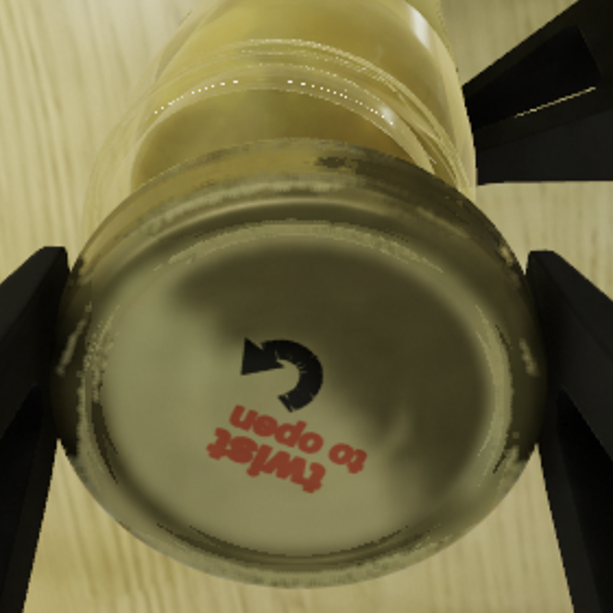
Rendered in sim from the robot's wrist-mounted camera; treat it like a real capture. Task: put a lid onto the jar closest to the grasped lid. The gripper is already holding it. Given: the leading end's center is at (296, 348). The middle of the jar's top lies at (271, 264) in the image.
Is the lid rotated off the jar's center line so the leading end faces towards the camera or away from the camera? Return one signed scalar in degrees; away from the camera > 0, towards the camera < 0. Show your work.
Leading end at (296, 348)
10 mm back along its center line: (297, 418)
If it were straight, that would be at (287, 408)
The difference has a component of 7.3 px away from the camera
At about 8.31 px/mm, that's 7.3 / 8.31 = 0.9 mm
Its rear end leans asin(0.9 / 10) = 5° that way, so its leading end points towards the camera
Answer: -5

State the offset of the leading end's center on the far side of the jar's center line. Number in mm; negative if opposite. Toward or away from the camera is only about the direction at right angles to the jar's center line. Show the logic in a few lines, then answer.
Leading end at (296, 348), jar at (271, 264)
Gap along the axis ≈ 7.0 mm
Pushed straight on, it lands at (301, 313)
Its miss has a component of 40.8 px away from the camera
Scale that way ≈ 7.26 px/mm
Offset = 40.8 / 7.26 = 5.6 mm
Answer: 5.6

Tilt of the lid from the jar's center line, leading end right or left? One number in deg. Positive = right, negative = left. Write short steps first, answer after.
Leading end at (296, 348)
10 mm back along its center line: (297, 418)
If it were straight, that would be at (287, 408)
The difference has a component of 12.2 px right
At about 9.45 px/mm, that's 12.2 / 9.45 = 1.3 mm
Its rear end leans asin(1.3 / 10) = 7° that way, so its leading end points left
Answer: -7
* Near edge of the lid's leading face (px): (341, 138)
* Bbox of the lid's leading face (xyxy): [58, 136, 535, 533]
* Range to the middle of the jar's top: 11.7 cm
